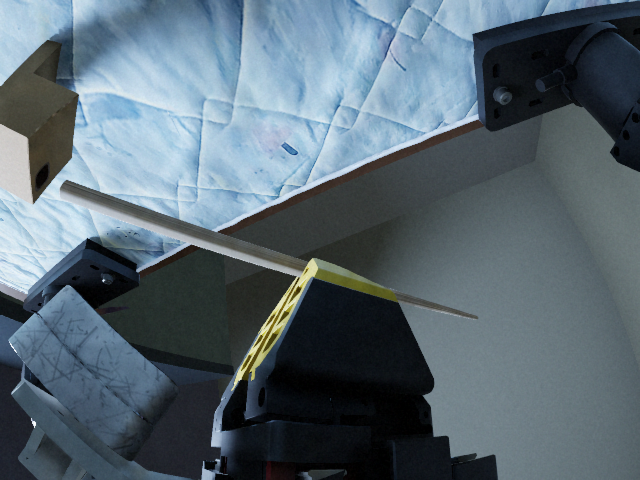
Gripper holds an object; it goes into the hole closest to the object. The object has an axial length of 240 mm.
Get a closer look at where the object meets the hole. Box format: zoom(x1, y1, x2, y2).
zoom(0, 110, 140, 250)
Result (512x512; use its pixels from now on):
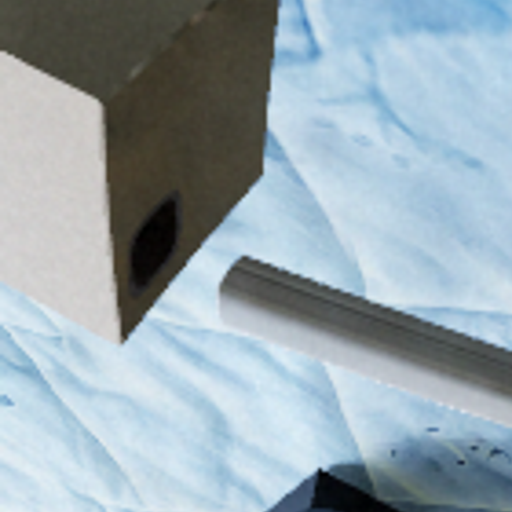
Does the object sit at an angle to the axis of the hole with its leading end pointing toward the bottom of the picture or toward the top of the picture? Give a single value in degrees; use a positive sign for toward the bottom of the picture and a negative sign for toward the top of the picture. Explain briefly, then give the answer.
Leading end at (229, 288)
30 mm back along its center line: (446, 366)
If it were straight, that would be at (439, 392)
The difference has a component of 25.6 px toward the top of the picture
At about 8.92 px/mm, that's 25.6 / 8.92 = 2.9 mm
Its back end leans asin(2.9 / 30) = 6° that way, so its leading end points toward the bottom of the picture
Answer: +6
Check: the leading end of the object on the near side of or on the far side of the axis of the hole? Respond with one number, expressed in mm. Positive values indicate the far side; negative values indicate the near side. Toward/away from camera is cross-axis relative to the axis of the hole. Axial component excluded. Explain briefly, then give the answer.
Leading end at (229, 288), hole at (154, 243)
Gap along the axis ≈ 14.3 mm
Pushed straight in, it lands at (139, 242)
Its miss has a component of 14.8 px to the near side
Scale that way ≈ 3.38 px/mm
Offset = 14.8 / 3.38 = 4.4 mm
Answer: -4.4
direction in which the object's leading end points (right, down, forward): [-0.88, -0.30, -0.37]
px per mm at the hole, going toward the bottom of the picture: 8.4
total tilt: 6°
